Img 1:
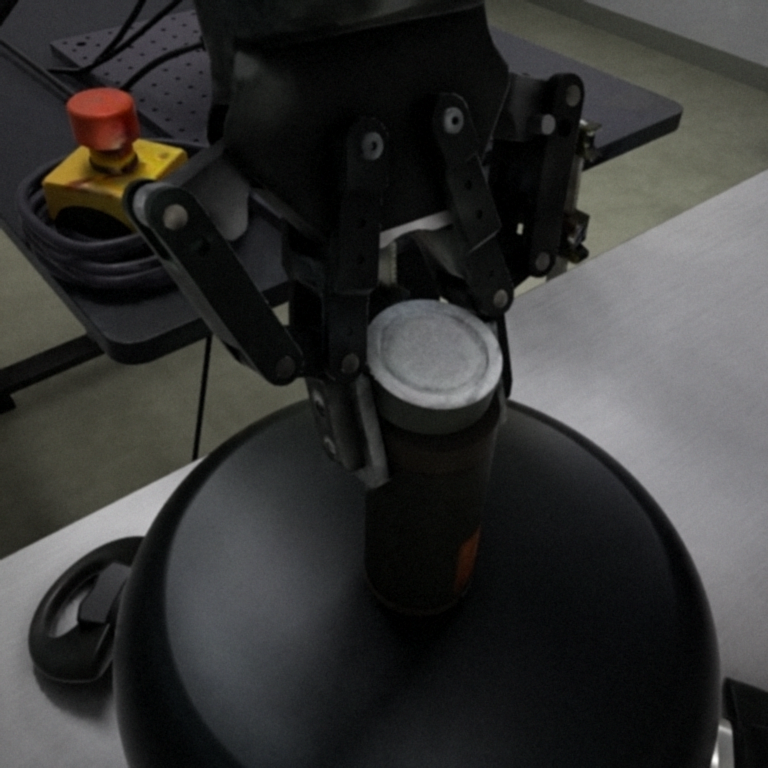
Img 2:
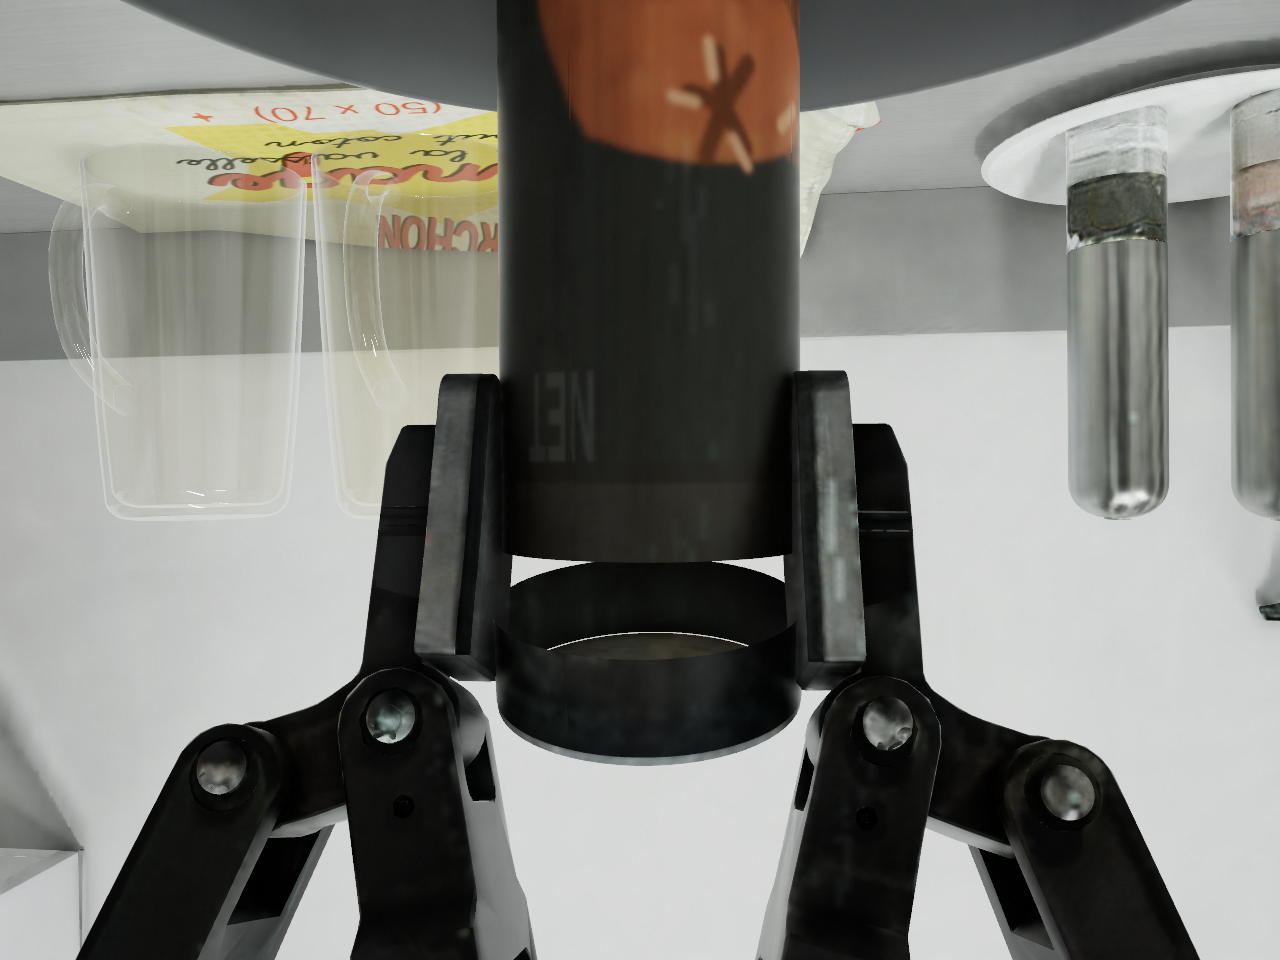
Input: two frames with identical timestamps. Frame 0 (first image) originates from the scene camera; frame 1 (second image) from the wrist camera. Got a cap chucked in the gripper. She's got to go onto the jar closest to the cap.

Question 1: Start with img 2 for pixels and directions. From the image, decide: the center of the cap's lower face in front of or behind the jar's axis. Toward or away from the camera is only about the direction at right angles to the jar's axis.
In front
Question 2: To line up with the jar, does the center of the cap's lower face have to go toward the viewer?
No
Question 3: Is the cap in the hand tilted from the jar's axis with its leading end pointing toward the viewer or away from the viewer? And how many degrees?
Toward, 11°
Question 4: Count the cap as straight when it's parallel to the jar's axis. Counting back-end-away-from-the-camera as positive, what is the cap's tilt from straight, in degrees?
11 degrees
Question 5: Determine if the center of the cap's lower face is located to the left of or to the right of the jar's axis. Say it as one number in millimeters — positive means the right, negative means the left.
-1
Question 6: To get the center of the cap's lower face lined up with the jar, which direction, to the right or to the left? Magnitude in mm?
Right, 1 mm
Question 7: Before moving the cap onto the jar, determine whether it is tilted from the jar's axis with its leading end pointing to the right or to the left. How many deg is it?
0°
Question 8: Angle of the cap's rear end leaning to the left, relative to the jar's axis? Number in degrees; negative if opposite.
0
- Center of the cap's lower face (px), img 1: (426, 378)
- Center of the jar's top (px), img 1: (433, 401)
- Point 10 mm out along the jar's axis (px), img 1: (436, 377)
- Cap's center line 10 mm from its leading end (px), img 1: (432, 357)
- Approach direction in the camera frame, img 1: [-0.03, 0.74, 0.67]
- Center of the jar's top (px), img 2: (650, 549)
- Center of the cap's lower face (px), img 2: (646, 601)
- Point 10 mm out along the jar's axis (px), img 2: (651, 622)
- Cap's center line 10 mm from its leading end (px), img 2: (648, 672)
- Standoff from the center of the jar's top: 7 mm
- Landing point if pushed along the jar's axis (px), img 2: (646, 551)
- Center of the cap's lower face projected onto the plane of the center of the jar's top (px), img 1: (424, 394)
